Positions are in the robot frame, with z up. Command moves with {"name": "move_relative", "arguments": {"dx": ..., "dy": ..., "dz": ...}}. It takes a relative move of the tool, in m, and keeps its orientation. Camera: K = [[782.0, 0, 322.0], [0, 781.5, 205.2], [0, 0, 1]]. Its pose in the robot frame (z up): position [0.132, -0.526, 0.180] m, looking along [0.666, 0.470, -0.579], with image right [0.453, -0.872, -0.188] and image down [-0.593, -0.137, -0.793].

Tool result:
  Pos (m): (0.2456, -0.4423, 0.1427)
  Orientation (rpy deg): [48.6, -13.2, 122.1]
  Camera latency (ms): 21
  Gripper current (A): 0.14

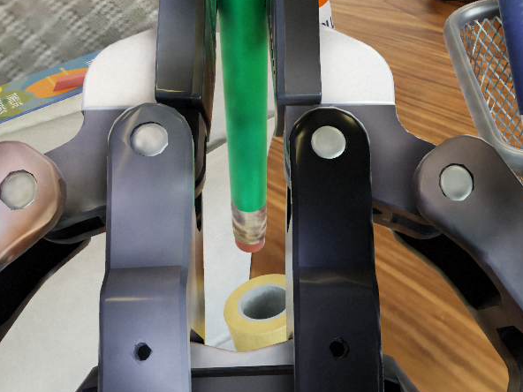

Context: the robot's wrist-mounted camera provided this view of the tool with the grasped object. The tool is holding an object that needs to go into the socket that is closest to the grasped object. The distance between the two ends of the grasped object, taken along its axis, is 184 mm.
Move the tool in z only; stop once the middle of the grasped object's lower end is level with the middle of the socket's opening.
{"name": "move_relative", "arguments": {"dx": 0.0000, "dy": 0.0000, "dz": -0.0228}}
